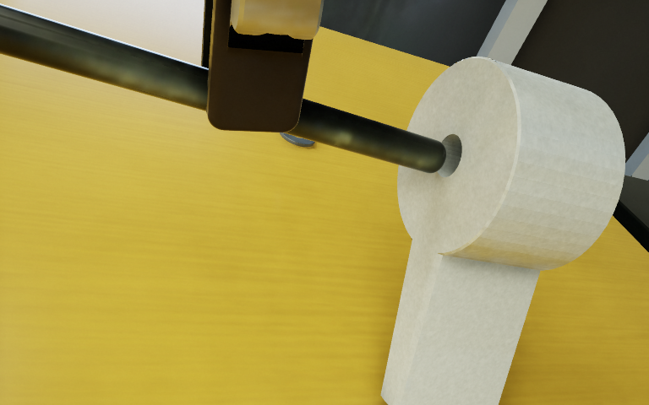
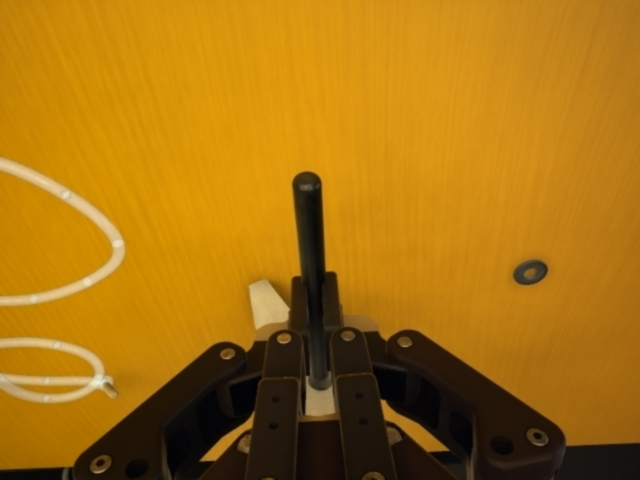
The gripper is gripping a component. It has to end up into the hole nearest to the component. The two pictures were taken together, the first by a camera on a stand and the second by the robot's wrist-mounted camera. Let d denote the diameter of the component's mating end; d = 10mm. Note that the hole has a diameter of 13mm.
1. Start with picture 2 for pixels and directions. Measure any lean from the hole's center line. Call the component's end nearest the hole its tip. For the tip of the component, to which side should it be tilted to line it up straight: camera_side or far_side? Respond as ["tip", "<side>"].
["tip", "camera_side"]
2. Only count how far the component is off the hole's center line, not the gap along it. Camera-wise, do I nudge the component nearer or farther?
nearer
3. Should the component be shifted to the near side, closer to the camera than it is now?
Yes
